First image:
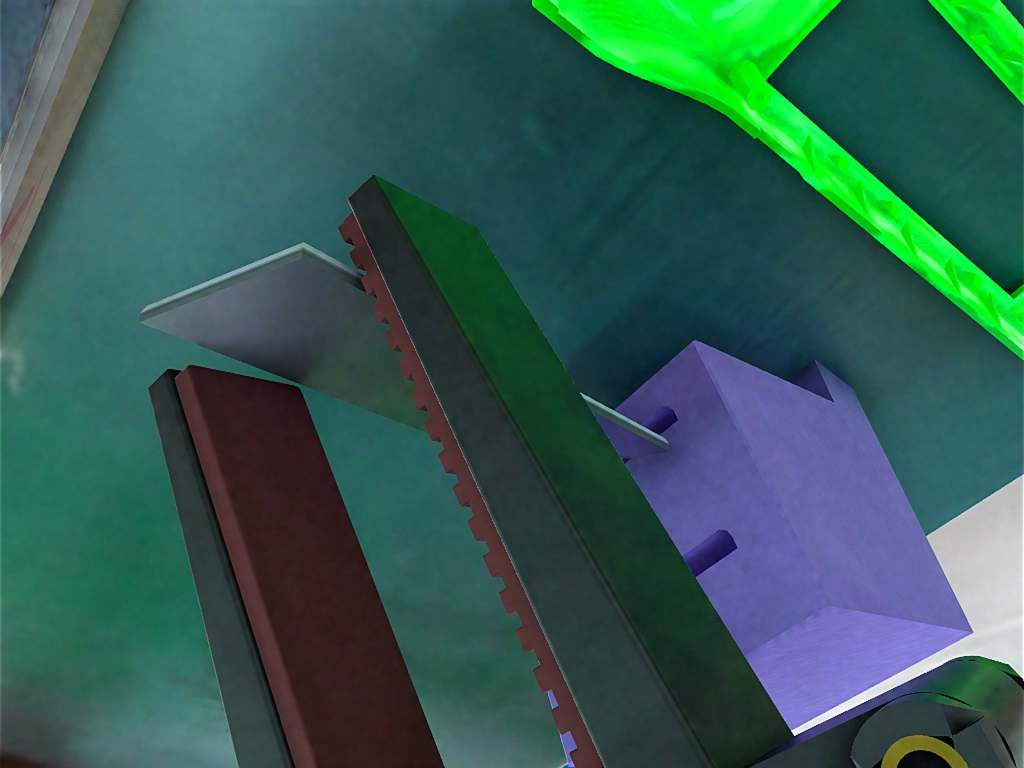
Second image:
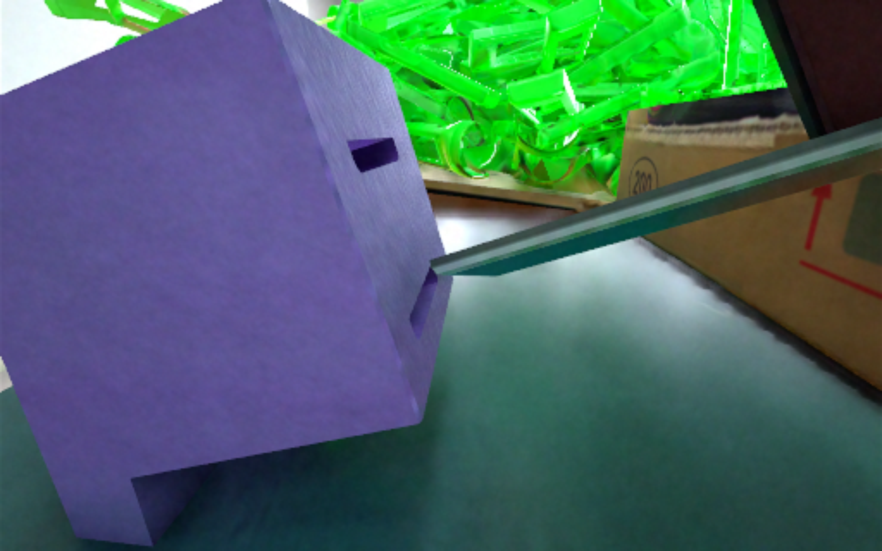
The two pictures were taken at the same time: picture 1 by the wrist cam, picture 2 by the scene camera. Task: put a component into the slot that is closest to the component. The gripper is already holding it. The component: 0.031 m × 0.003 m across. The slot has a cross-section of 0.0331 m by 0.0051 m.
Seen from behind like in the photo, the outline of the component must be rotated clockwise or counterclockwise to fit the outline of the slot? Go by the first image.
counterclockwise
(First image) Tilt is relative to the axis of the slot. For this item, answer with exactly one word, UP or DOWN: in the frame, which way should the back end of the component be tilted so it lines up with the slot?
DOWN
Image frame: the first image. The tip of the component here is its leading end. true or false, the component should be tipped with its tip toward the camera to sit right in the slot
true
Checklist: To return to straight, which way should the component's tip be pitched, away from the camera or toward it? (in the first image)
The tip should be pitched 11.7° toward the camera.
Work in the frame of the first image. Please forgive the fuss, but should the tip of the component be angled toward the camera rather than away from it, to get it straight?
Yes
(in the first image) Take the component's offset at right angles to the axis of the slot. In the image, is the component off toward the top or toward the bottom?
Bottom
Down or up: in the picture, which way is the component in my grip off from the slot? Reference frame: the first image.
down
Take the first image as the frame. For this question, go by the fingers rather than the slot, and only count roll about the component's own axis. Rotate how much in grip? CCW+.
+23.5°
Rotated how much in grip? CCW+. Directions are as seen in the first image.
-23.5°
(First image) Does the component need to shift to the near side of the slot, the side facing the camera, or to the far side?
far
